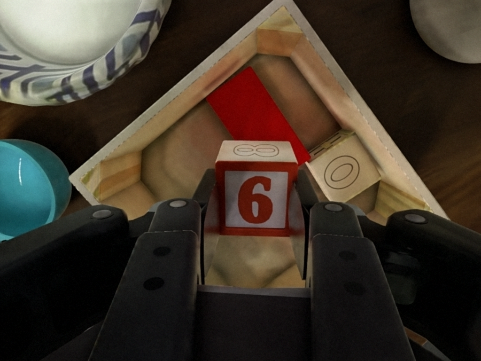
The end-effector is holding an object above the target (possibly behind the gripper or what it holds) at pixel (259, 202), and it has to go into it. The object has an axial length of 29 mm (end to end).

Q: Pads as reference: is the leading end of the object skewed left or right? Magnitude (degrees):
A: 0°
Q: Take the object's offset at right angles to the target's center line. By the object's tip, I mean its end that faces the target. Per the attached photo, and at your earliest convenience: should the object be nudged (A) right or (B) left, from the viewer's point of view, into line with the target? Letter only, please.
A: A
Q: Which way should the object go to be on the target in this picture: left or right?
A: right
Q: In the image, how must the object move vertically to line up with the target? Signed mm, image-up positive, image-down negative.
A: -15.9 mm
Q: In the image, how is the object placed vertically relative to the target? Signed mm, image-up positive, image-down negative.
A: +15.9 mm
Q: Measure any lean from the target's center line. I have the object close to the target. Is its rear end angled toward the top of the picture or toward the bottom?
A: Bottom
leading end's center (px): (255, 172)
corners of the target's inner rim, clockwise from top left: (80, 179), (283, 5), (442, 225), (239, 360)
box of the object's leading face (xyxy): [222, 139, 290, 203]
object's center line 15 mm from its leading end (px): (255, 185)
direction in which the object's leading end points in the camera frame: [0.05, -0.36, 0.93]
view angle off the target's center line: 15°
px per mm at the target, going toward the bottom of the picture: 2.0
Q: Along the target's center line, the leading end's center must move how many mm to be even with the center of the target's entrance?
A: Can't tell exactly when looking along the axis: probably 0 to 12 mm. A look from the side would help.
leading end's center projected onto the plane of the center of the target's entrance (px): (255, 169)
